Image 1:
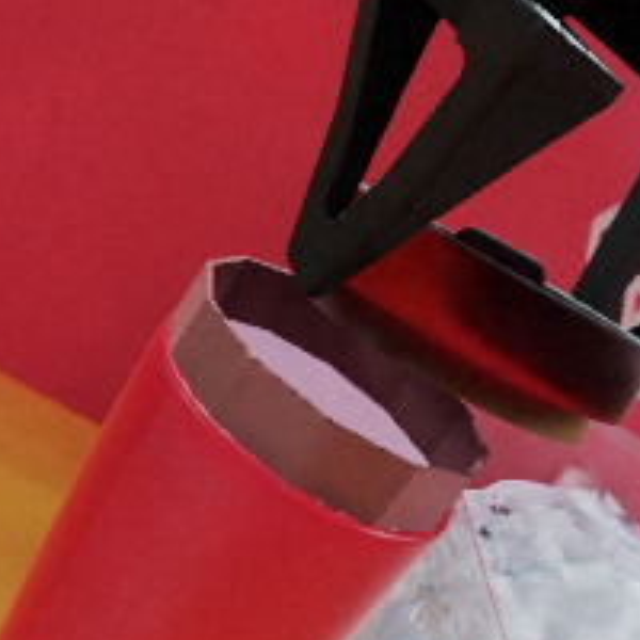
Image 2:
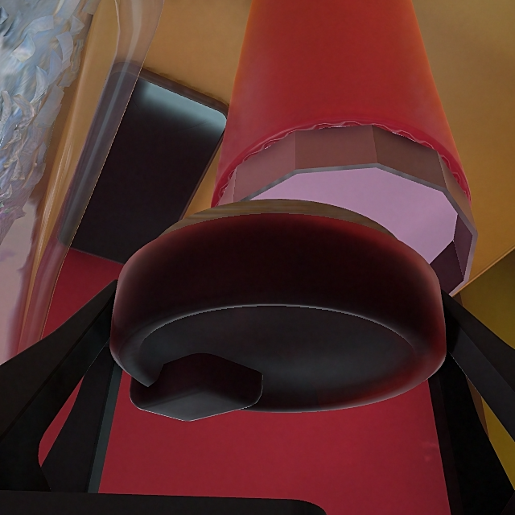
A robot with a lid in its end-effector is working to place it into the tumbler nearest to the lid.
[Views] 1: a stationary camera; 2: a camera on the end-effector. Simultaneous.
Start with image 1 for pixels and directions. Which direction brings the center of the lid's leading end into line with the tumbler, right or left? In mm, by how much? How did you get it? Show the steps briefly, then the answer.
Leading end at [443, 363], tumbler at [350, 360]
Gap along the axis ≈ 9.6 mm
Pushed straight in, it lands at [418, 395]
Its miss has a component of 75.6 px right
Scale that way ≈ 4.37 px/mm
Offset = 75.6 / 4.37 = 17.3 mm
Answer: left, 17.3 mm
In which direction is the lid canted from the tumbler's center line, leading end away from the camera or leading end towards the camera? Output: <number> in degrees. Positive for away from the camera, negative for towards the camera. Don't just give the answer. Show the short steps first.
If it were straight, the lid would be seen about 75° from end-on
It's seen about 83° from end-on
Its back end leans 83 - 75 = 8° away from the camera, so its leading end points towards the camera
Answer: -8
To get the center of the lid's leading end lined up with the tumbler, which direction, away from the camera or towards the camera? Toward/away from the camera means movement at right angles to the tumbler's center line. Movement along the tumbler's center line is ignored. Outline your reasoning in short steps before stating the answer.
Image 1: leading end at [443, 363], tumbler at [350, 360]
Image 2: leading end at [276, 276], tumbler at [340, 265]
Let g be the gap along the axis, d the offset away from image 1's camera, and s the offset to the right in image 1
s ≈ 17.3 mm
In image 1 it looks 11.9 mm out along the axis: 0.95 g + 0.31 d - 0.01 s = 11.9
In image 2 it looks -17.7 mm across the axis (right is positive): -0.82 d - 0.57 s = -17.7
Solving: g = 9.6 mm, d = 9.6 mm
Answer: towards
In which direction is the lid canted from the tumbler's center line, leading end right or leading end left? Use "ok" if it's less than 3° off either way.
right
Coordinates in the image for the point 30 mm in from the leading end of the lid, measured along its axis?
[507, 249]
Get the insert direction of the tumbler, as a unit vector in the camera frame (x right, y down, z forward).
[-0.61, 0.73, 0.30]
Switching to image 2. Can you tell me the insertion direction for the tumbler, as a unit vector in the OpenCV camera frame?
[0.04, -0.75, 0.67]
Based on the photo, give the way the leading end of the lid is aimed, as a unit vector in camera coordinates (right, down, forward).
[0.04, -0.86, 0.51]
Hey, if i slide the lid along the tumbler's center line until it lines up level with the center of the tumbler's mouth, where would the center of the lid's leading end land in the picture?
[277, 250]
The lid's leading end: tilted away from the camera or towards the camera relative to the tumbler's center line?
towards
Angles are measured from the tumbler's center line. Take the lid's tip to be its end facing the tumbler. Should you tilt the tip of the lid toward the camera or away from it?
away
